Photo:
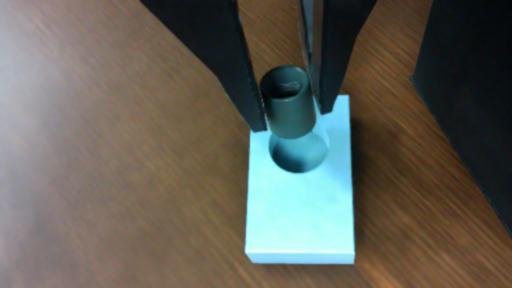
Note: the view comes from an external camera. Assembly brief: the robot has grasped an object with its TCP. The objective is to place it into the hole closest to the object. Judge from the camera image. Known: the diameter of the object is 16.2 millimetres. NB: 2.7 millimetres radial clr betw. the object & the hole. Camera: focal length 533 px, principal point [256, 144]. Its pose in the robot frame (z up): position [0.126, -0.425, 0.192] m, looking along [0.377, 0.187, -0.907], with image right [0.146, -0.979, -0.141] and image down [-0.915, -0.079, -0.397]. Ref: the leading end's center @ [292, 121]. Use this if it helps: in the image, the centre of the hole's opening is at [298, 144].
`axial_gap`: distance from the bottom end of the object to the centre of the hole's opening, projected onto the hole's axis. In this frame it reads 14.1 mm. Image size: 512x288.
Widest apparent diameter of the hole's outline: 61 px
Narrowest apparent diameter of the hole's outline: 56 px
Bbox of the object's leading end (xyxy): [268, 103, 316, 140]
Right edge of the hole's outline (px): [328, 139]
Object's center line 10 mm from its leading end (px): [288, 101]
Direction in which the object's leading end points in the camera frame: [0.18, 0.62, 0.77]
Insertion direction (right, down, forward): [0.14, 0.40, 0.91]
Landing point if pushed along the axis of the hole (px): [295, 138]
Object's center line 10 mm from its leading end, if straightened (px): [289, 107]
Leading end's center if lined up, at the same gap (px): [295, 127]
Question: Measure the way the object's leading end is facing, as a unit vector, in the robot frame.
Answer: [-0.25, -0.09, -0.96]
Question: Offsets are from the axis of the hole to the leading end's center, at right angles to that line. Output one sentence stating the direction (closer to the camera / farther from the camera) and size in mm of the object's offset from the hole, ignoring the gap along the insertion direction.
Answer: The object is 2 mm farther from the camera.
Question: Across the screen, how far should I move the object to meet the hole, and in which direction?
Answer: 1 mm to the right
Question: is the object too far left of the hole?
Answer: yes
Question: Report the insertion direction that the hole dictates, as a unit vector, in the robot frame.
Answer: [0.00, 0.00, -1.00]
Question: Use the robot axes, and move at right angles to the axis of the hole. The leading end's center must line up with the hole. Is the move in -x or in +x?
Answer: -x
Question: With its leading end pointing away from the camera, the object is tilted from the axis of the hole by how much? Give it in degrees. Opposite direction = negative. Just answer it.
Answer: -15
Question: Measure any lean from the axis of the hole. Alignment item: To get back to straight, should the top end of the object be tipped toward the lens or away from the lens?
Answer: The top end should be tipped 15° toward the lens.
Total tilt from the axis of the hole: 15°
